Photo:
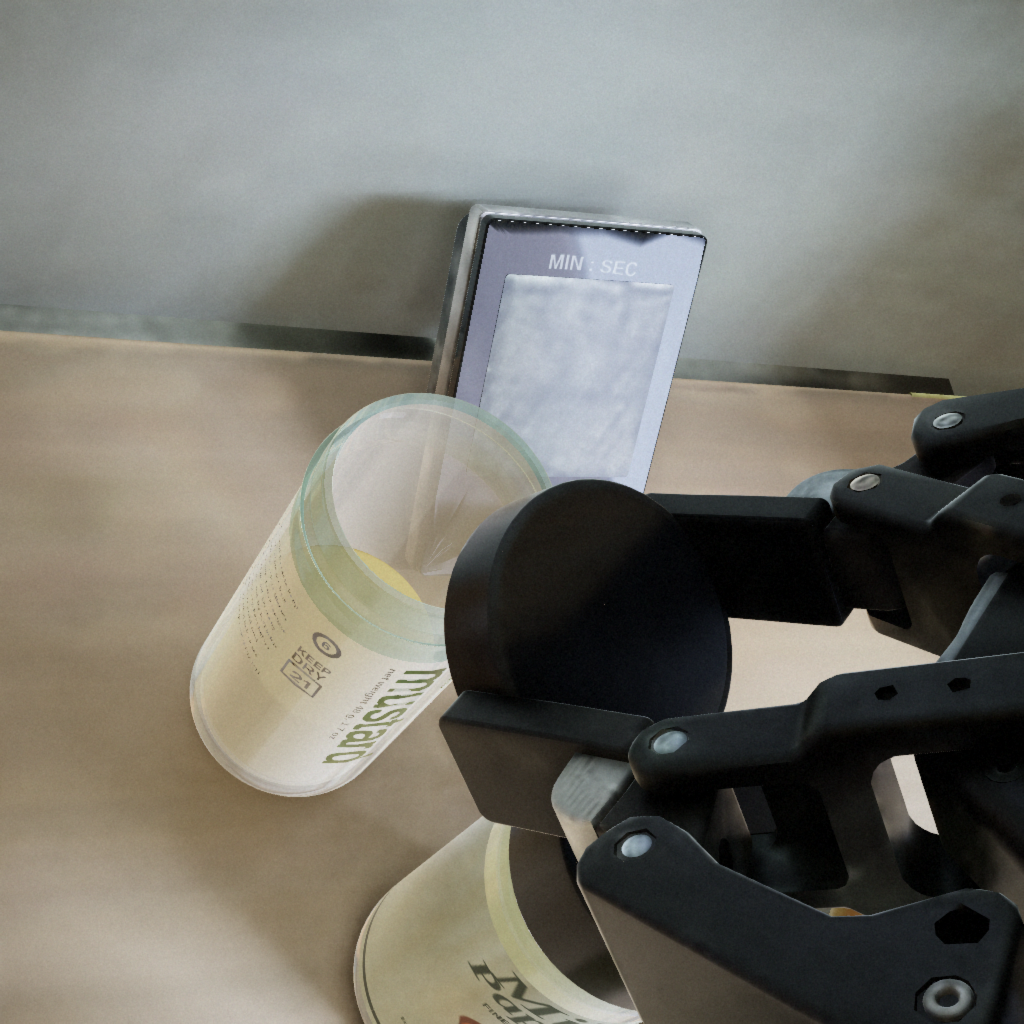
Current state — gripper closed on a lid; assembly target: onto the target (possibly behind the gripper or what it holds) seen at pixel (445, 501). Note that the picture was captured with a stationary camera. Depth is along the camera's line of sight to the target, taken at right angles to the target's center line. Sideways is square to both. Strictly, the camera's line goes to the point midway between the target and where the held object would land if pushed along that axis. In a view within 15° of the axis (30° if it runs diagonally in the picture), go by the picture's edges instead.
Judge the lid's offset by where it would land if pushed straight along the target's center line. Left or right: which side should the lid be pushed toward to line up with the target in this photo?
left

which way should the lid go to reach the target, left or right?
left

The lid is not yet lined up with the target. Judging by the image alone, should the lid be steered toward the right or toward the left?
Toward the left

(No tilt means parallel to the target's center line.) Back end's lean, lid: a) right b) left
a

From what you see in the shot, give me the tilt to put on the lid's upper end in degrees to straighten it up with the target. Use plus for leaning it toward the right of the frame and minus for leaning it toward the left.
-16°

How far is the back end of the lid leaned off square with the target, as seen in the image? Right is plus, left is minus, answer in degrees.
16°

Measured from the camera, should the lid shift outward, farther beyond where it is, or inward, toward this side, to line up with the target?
Outward

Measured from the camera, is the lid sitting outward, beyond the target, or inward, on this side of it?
Inward
